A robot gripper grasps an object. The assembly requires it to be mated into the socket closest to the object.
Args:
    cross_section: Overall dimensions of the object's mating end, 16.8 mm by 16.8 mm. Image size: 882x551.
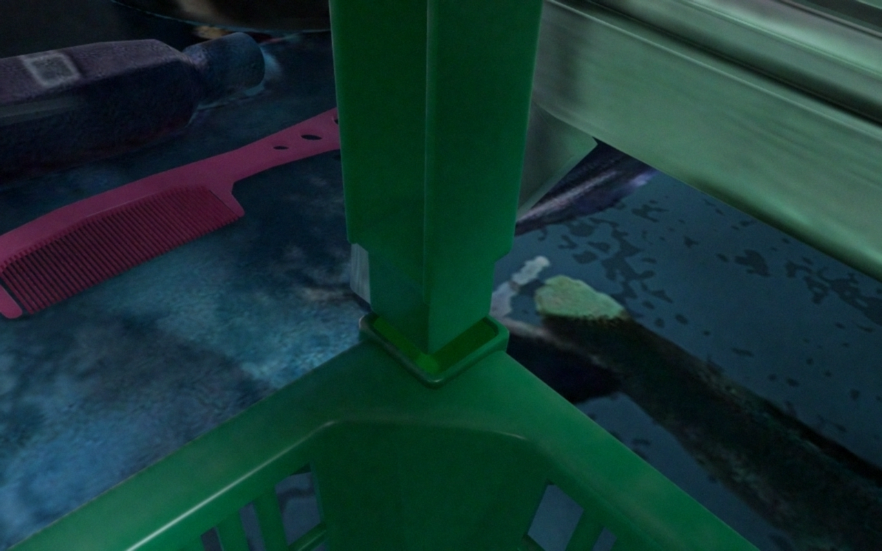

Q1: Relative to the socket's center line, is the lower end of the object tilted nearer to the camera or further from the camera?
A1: further
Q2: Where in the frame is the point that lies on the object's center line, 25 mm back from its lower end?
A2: (432, 210)
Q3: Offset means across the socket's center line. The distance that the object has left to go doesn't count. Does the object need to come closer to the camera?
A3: Yes.
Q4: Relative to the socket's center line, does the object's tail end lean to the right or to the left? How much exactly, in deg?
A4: 4° left
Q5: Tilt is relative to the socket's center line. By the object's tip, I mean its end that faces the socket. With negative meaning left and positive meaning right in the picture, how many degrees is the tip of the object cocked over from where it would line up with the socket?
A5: 4°
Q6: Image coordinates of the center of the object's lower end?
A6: (430, 312)
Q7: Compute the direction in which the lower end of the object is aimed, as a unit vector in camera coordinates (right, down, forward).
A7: [-0.03, 0.71, 0.70]
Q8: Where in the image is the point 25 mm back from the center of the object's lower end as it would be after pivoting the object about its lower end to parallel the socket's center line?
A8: (444, 204)
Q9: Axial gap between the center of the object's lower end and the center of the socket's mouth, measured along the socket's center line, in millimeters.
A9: 1 mm
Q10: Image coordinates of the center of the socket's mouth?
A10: (435, 325)
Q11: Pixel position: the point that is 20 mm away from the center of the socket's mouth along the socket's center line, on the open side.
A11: (446, 242)
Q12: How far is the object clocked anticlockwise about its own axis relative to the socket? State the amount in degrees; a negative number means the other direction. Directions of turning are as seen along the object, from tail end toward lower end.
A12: -1
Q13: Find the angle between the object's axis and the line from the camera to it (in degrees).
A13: 42
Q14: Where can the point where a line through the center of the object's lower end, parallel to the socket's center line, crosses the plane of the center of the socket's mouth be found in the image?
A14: (429, 317)
